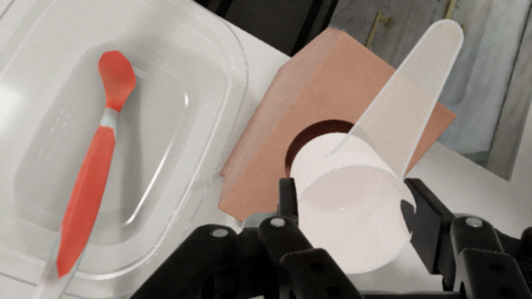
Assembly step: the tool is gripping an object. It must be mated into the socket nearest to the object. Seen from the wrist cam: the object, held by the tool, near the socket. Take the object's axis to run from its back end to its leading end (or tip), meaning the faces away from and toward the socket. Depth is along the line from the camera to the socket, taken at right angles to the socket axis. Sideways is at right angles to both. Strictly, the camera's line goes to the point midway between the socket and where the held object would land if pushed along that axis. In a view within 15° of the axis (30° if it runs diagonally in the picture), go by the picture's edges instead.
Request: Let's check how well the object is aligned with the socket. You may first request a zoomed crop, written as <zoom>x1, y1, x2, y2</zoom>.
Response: <zoom>280, 90, 450, 260</zoom>
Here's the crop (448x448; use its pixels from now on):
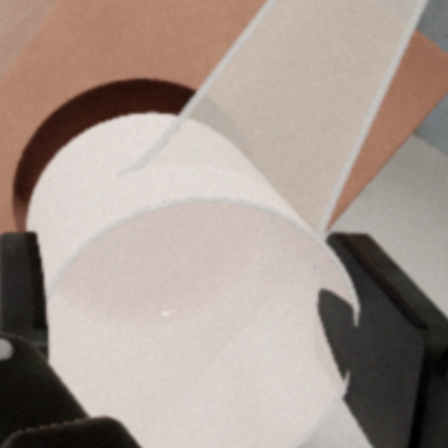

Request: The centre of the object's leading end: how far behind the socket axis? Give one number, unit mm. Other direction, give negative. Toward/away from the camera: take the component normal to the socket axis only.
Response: 4

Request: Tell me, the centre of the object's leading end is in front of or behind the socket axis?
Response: behind

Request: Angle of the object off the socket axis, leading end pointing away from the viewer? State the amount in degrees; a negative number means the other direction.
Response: -0.2

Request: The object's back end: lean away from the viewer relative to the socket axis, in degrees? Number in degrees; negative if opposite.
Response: 0.2
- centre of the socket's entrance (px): (134, 196)
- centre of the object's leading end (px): (142, 219)
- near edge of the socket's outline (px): (89, 89)
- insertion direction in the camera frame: [0.00, -0.33, 0.94]
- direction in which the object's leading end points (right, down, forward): [0.00, -0.34, 0.94]
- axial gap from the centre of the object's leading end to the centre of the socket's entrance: 3 mm
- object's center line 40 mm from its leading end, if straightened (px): (185, 321)
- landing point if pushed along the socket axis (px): (139, 213)
